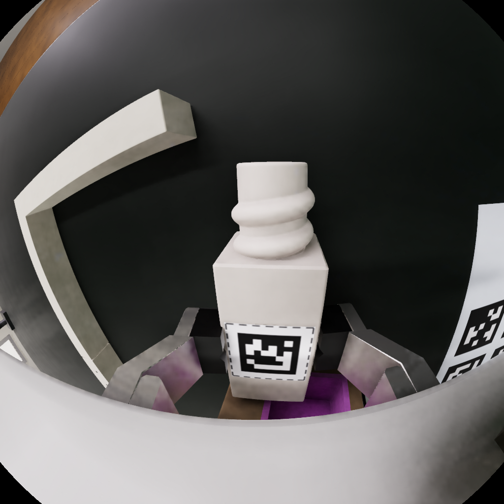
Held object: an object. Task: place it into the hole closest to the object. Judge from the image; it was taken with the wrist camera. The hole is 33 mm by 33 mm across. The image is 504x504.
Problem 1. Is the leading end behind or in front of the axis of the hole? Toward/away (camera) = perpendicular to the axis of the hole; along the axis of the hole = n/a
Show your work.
Leading end at (270, 374), hole at (308, 404)
Gap along the axis ≈ 4.3 mm
Pushed straight in, it lands at (269, 379)
Its miss has a component of 16.2 px away from the viewer
Scale that way ≈ 1.75 px/mm
Offset = 16.2 / 1.75 = 9.3 mm
=> Behind
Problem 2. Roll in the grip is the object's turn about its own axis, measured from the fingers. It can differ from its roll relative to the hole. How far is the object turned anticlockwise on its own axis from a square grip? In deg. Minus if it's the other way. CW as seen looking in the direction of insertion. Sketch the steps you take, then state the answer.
Across its leading end, its midline runs from (238, 371) to (303, 375)
Square in the fingers, that would run from (238, 374) to (303, 372)
So it's rolled about 7° clockwise
=> -7
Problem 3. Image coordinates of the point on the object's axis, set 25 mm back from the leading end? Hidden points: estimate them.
(271, 336)
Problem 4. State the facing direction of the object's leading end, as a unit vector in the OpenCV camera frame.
[0.03, 0.93, 0.37]
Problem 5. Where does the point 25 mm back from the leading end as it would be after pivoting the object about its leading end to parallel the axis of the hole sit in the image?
(276, 336)
